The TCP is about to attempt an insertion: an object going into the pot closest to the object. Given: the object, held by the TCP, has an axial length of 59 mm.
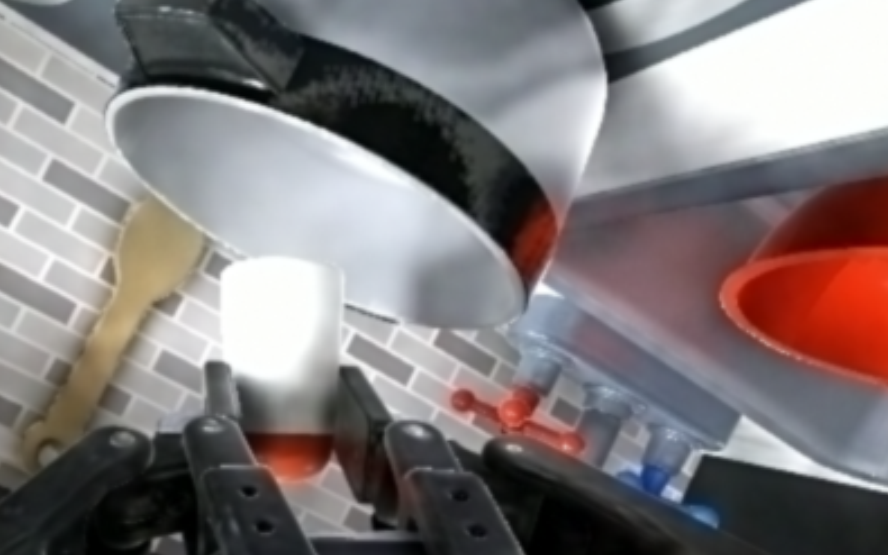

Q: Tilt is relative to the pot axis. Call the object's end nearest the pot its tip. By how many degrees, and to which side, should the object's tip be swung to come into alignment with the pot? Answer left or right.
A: 26 degrees, right
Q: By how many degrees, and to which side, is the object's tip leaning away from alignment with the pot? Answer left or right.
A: 26 degrees, left
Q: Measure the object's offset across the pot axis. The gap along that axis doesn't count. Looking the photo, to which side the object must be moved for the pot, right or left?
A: Left
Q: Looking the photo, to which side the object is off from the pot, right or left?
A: Right
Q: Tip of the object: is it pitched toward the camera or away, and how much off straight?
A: Away, 3°
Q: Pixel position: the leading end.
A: [281, 270]
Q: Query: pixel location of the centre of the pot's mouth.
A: [298, 231]
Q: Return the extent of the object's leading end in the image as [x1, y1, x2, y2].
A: [221, 253, 343, 284]
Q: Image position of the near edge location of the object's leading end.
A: [288, 253]
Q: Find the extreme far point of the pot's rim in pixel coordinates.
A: [277, 273]
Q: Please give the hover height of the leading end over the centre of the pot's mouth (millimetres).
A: 12.6 mm
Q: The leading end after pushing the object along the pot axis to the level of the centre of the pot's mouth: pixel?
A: [301, 231]
